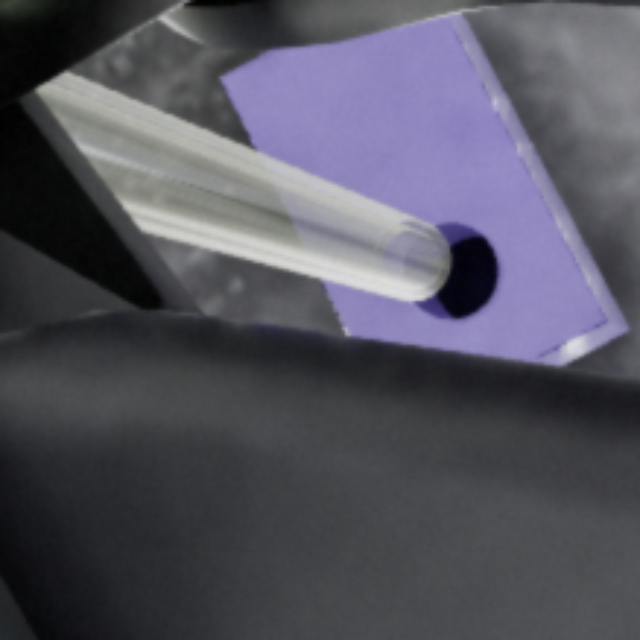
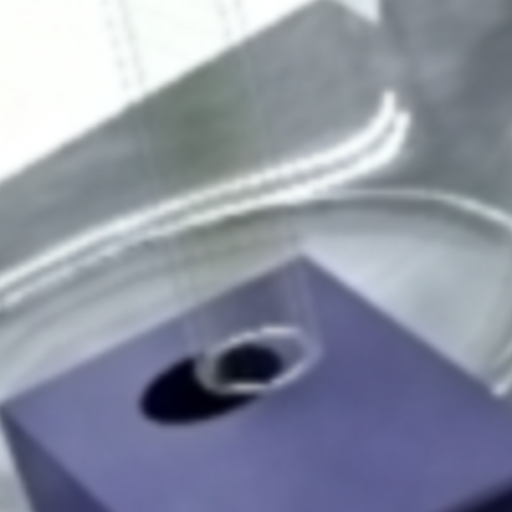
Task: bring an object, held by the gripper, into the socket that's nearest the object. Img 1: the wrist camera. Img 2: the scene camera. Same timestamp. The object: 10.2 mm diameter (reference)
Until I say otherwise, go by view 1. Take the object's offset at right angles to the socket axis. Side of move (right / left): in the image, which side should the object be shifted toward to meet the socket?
Right

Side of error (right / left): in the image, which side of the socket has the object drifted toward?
Left

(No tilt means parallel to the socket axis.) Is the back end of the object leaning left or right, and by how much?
Left, 5°

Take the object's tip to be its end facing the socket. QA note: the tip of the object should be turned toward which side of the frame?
Left

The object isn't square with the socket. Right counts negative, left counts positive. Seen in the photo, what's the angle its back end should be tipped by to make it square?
-5°

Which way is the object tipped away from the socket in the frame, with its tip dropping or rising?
dropping

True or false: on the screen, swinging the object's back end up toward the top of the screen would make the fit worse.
True

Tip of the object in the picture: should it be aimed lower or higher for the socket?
higher

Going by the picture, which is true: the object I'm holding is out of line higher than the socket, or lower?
higher
